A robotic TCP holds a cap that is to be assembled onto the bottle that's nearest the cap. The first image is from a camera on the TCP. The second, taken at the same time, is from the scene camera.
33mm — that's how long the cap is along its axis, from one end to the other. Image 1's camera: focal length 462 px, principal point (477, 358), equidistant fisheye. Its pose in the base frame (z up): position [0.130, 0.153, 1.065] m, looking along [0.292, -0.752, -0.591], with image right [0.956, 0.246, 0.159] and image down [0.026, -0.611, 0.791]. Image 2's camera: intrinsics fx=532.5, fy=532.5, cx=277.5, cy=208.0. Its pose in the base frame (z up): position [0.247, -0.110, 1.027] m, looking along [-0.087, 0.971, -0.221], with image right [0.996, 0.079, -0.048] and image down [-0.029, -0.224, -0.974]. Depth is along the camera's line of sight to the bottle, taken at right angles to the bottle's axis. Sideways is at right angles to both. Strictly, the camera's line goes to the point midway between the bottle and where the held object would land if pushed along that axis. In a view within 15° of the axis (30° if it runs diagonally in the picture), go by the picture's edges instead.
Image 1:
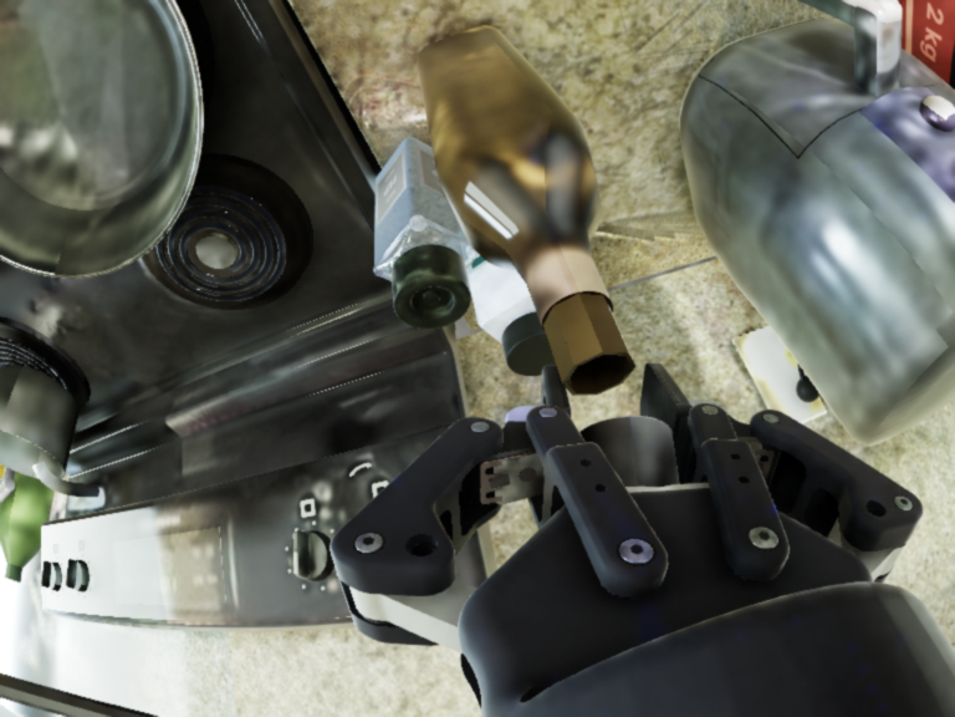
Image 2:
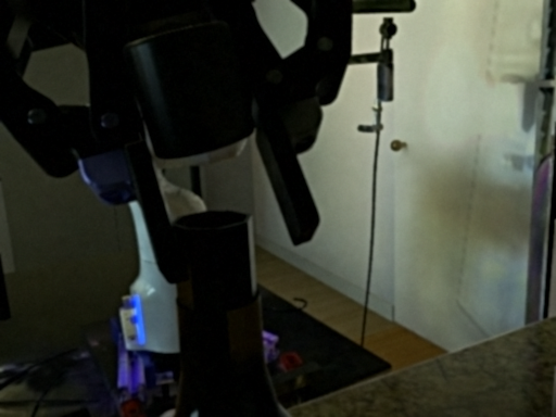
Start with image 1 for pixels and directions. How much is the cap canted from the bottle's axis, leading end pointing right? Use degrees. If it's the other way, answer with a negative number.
12
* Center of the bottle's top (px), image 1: (599, 375)
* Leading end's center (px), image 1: (621, 436)
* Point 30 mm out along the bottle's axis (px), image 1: (628, 456)
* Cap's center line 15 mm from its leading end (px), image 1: (626, 483)
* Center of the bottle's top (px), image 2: (212, 219)
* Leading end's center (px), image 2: (206, 145)
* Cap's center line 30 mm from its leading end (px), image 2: (177, 43)
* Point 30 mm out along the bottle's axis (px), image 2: (204, 121)
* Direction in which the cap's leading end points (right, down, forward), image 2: [0.23, 0.93, 0.30]
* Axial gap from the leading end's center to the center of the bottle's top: 23 mm
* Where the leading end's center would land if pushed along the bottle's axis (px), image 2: (212, 219)
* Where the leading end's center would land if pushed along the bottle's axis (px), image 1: (599, 375)
